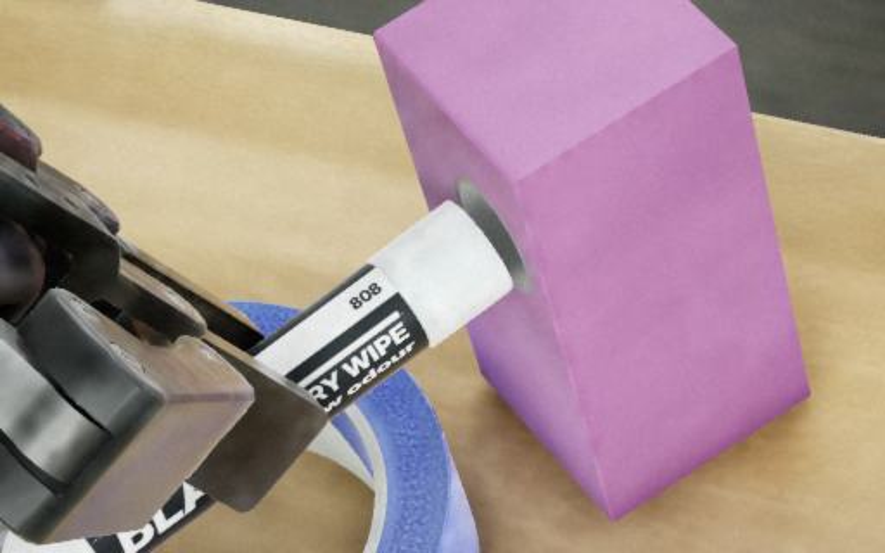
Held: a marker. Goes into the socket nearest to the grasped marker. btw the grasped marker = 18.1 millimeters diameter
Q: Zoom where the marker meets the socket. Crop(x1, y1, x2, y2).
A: crop(250, 70, 600, 420)
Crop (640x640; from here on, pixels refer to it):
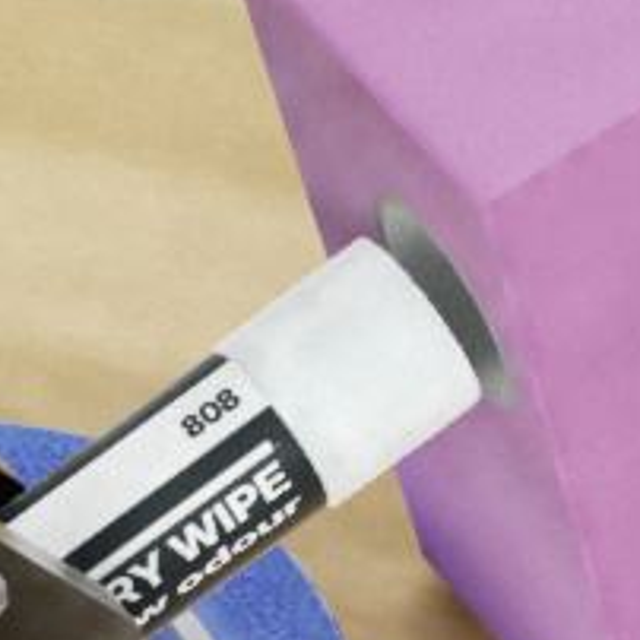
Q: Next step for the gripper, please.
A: Tilt the marker's rear end 5 degrees up in the image and 3 degrees closer to the camera, pivoting on its leading end. Then guide it straight in.
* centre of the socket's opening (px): (444, 300)
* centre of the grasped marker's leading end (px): (421, 318)
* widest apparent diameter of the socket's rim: 221 px
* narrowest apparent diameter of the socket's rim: 51 px
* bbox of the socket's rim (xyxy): [382, 205, 507, 395]
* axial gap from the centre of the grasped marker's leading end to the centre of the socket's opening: 2.6 mm
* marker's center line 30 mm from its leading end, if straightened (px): (141, 491)
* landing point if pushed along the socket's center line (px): (445, 303)
